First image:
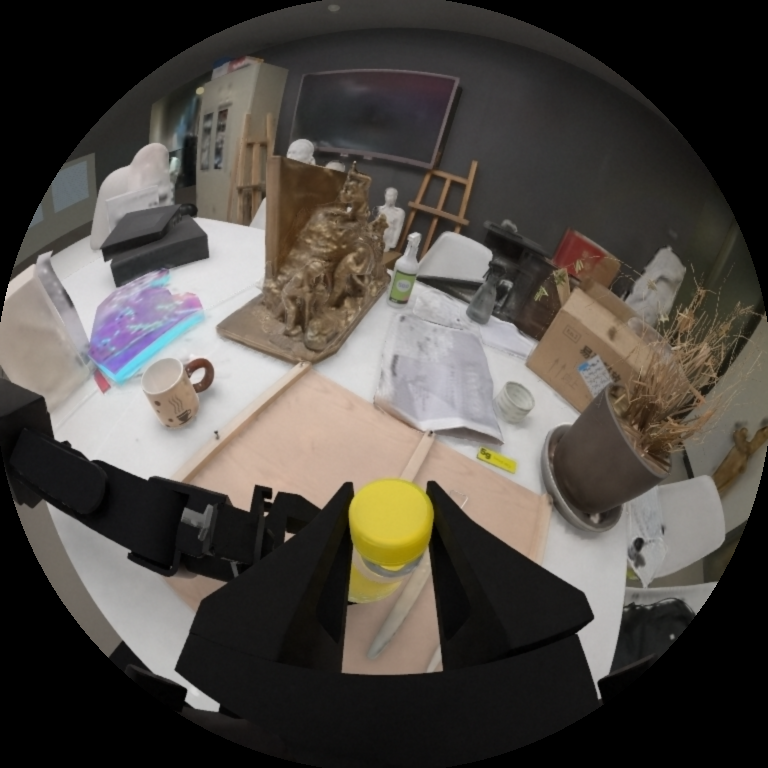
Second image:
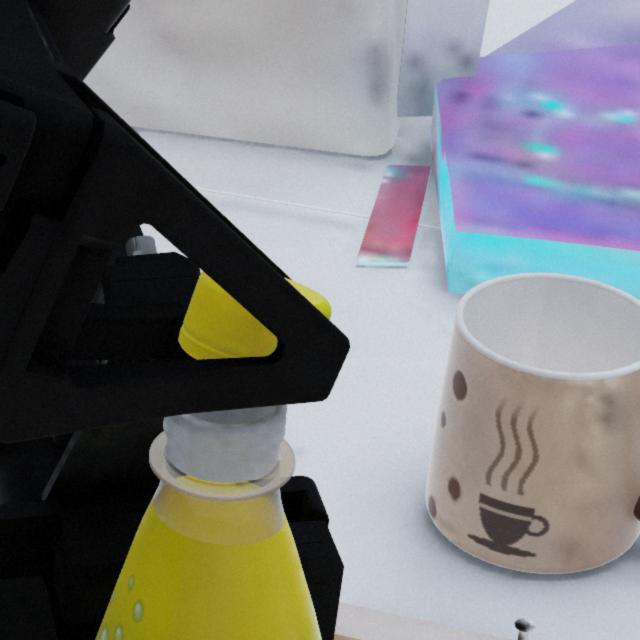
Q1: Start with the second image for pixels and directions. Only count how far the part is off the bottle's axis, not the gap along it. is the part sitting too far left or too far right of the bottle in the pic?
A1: too far right
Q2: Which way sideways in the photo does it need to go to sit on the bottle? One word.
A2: left
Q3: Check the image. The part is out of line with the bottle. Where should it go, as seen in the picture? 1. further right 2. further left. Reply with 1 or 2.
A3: 2
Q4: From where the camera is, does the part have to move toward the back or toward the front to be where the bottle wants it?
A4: front
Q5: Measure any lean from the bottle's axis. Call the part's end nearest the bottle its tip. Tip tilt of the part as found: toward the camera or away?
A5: As found, the tip is tilted 16° toward the camera.
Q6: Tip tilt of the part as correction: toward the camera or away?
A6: As correction, the tip should be tilted 16° away from the camera.
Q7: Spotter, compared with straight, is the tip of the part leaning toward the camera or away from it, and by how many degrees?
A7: Toward the camera, 16°
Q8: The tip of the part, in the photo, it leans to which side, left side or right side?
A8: left
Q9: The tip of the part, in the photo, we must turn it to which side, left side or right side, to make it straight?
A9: right
